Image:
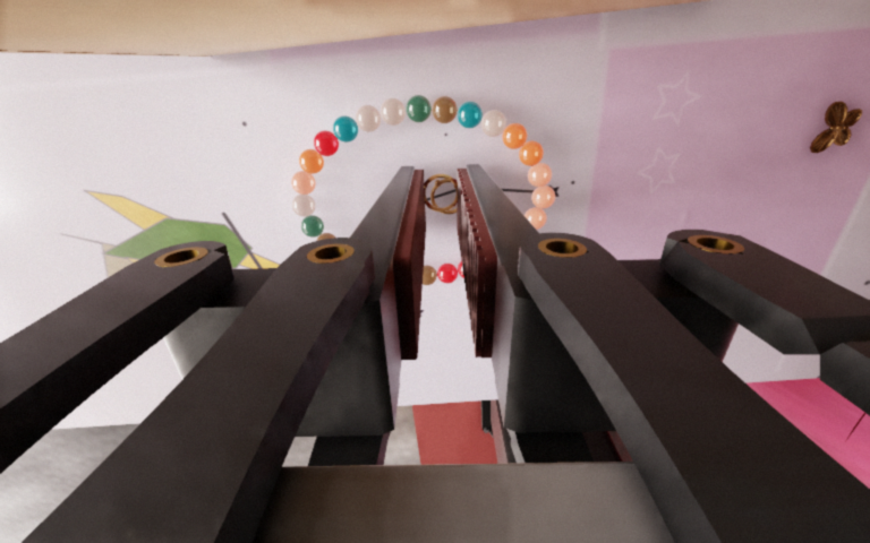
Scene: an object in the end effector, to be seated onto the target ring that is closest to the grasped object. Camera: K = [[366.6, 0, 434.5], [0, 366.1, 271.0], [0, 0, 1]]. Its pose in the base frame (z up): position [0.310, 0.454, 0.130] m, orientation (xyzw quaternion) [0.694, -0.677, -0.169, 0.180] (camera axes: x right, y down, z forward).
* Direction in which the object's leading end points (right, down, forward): [0.00, -0.46, 0.89]
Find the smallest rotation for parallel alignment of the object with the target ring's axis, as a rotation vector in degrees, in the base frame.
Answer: [1, -1, 0]
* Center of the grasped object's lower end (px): [441, 191]
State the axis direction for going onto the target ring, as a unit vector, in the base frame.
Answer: [0.00, 0.00, -1.00]
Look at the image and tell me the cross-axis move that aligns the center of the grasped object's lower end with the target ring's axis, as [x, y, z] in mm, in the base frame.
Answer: [-2.7, -2.3, 0.0]
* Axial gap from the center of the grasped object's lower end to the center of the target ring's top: 3 mm
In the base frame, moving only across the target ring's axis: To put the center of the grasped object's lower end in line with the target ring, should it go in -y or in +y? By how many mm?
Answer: 2 mm -y
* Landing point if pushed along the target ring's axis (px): [441, 188]
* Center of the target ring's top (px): [448, 196]
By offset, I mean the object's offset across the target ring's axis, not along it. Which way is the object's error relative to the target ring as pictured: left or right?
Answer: Left
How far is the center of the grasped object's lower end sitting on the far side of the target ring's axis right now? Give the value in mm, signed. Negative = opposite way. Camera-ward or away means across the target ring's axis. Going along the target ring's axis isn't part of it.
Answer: -3
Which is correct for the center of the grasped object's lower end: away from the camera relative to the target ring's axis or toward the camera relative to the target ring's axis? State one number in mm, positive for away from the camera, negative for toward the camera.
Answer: -3
